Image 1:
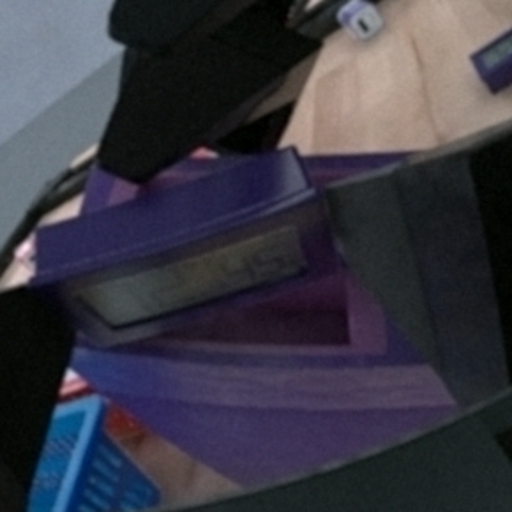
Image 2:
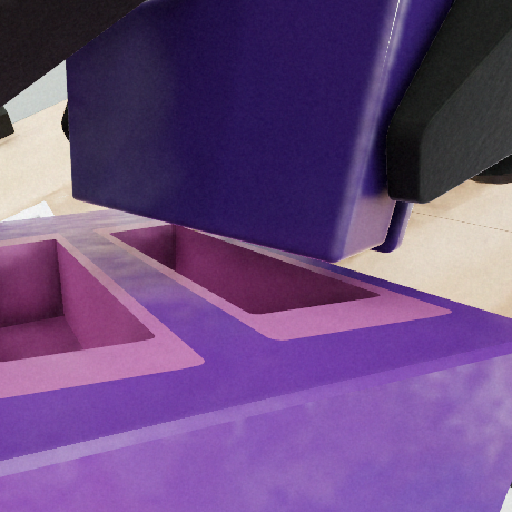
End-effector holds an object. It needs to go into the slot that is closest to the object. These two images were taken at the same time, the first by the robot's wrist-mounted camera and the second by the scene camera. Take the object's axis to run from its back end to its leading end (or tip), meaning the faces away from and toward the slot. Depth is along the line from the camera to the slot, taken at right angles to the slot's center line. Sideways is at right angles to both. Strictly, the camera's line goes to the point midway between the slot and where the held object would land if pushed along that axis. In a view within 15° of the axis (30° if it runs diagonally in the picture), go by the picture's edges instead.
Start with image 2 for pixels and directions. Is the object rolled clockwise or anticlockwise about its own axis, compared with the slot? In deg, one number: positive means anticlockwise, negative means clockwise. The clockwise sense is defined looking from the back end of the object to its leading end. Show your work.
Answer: Across its leading end, its midline runs from (97, 199) to (372, 263)
Matched to the slot, that would run from (136, 194) to (314, 278)
So it's rolled about 20° anticlockwise
So: +20

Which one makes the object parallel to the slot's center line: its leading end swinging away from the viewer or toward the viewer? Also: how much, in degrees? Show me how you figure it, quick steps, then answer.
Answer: Leading end at (195, 222)
20 mm back along its center line: (206, 89)
If it were straight, that would be at (198, 90)
The difference has a component of 0.7 px toward the viewer
At about 0.59 px/mm, that's 0.7 / 0.59 = 1.2 mm
Its back end leans asin(1.2 / 20) = 3° that way, so its leading end points away from the viewer
So: 3 deg toward

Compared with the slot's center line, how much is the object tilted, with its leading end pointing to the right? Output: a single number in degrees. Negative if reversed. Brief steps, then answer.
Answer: Leading end at (195, 222)
20 mm back along its center line: (206, 89)
If it were straight, that would be at (198, 90)
The difference has a component of 7.8 px to the right
At about 6.82 px/mm, that's 7.8 / 6.82 = 1.1 mm
Its back end leans asin(1.1 / 20) = 3° that way, so its leading end points to the left
So: -3

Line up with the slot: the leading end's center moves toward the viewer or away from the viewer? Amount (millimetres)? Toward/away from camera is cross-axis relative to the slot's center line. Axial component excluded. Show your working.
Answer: Image 2: leading end at (195, 222), slot at (200, 253)
Image 1: leading end at (210, 288), slot at (223, 308)
Let g be the gap along the axis, d the offset away from image 2's camera, and s the offset to the right in image 2
s ≈ -1.0 mm
In image 2 it looks 5.3 mm out along the axis: 0.97 g + 0.25 d = 5.3
In image 1 it looks 5.4 mm out along the axis: 0.44 g - 0.75 d - 0.49 s = 5.4
Solving: g = 6.2 mm, d = -2.9 mm
So: 2.9 mm away

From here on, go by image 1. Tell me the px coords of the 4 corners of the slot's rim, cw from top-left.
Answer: (111, 268), (353, 276), (353, 345), (95, 330)

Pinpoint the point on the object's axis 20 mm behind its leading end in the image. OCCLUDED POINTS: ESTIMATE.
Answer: (183, 247)

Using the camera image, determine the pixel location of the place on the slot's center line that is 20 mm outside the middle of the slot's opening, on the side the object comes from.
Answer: (206, 270)

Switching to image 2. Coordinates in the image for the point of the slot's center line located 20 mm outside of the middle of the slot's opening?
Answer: (203, 134)

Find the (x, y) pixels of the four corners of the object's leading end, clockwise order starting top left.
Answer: (69, 204), (123, 195), (401, 251), (343, 277)

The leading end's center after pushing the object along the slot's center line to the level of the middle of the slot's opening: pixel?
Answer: (195, 258)

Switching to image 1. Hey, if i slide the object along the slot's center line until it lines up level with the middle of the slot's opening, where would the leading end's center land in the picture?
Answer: (215, 299)

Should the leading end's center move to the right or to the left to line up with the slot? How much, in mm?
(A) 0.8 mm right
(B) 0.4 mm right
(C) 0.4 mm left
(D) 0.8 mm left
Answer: A

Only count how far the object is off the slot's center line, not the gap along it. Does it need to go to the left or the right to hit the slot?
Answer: right
